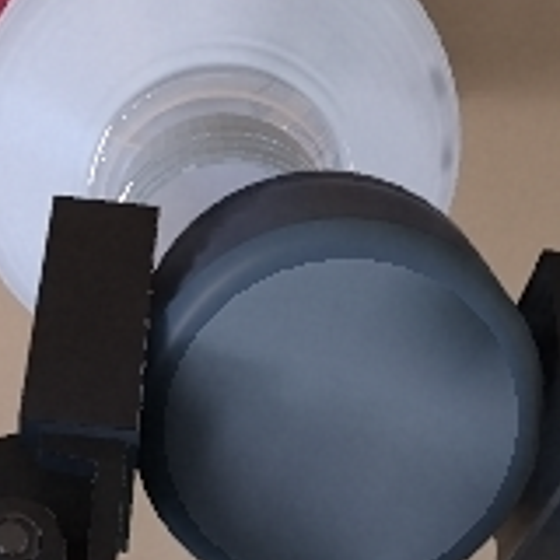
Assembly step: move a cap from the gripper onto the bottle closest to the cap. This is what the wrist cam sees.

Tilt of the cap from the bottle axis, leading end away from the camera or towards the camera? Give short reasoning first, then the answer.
Leading end at (319, 350)
10 mm back along its center line: (332, 393)
If it were straight, that would be at (335, 408)
The difference has a component of 14.7 px towards the camera
At about 11.43 px/mm, that's 14.7 / 11.43 = 1.3 mm
Its back end leans asin(1.3 / 10) = 7° that way, so its leading end points away from the camera
So: away
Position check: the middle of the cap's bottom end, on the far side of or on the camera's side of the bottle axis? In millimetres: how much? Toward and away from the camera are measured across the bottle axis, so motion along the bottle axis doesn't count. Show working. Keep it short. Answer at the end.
Leading end at (319, 350), bottle at (228, 265)
Gap along the axis ≈ 28.9 mm
Pushed straight on, it lands at (286, 226)
Its miss has a component of 26.4 px towards the camera
Scale that way ≈ 8.92 px/mm
Offset = 26.4 / 8.92 = 3.0 mm
So: 3.0 mm to the camera's side
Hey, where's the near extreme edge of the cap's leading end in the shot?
(285, 171)
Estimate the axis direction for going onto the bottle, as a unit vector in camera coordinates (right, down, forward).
[-0.12, -0.47, 0.87]
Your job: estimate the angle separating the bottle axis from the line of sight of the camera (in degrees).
23
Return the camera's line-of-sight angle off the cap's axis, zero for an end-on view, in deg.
20
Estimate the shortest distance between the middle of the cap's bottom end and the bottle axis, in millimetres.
7.3
